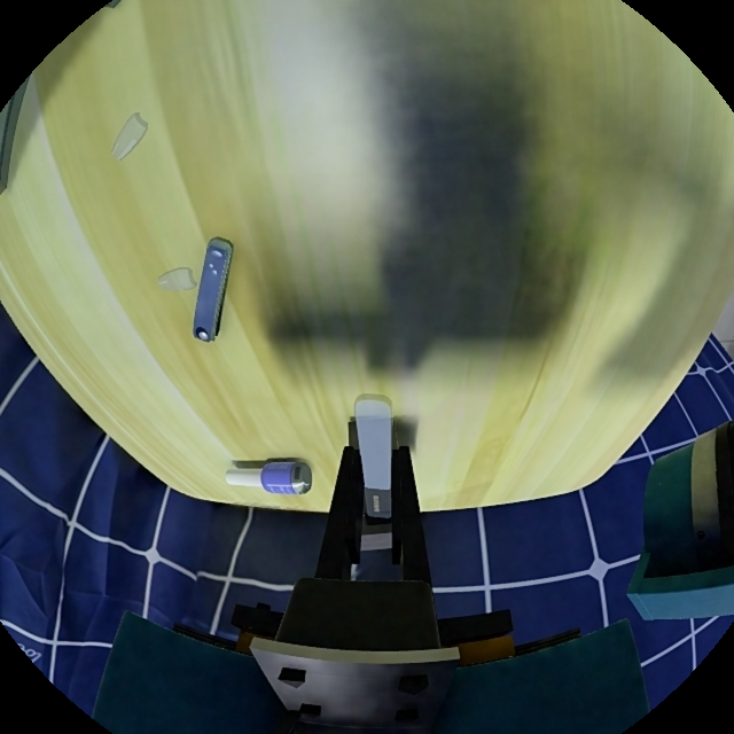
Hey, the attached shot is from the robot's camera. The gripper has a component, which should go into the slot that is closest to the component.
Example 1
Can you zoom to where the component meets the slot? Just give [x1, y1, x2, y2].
[320, 450, 440, 570]
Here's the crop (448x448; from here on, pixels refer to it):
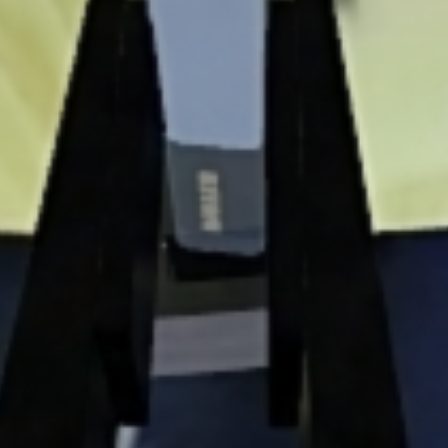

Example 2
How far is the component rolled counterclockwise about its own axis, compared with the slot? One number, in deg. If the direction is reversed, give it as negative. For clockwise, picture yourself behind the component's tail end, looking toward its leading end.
-12

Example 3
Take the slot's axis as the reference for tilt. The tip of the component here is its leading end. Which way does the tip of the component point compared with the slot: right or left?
Left

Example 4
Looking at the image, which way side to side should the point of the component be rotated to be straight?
Right

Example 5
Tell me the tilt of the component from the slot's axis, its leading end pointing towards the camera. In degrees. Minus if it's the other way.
7

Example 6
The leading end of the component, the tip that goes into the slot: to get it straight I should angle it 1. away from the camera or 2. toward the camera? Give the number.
1

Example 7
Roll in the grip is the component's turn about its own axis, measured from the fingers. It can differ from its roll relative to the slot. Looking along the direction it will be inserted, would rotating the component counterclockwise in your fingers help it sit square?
Yes

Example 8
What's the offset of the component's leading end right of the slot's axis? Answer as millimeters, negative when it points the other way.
-0.2

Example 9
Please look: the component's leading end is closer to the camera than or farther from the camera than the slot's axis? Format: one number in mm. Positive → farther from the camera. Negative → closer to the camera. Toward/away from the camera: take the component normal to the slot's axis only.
0.2
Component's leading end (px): x=221, y=243
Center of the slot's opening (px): x=224, y=254
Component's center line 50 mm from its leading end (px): x=211, y=57
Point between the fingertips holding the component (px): x=212, y=61
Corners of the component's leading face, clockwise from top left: x=180, y=231, x=265, y=239, x=263, y=256, x=177, y=247
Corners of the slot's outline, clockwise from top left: x=163, y=236, x=279, y=225, x=285, y=272, x=167, y=284
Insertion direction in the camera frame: [0.07, 0.70, 0.71]
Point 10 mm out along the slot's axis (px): x=221, y=235
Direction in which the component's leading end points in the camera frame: [0.05, 0.79, 0.61]
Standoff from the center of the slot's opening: 5.1 mm
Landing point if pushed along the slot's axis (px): x=222, y=253
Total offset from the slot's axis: 0.3 mm
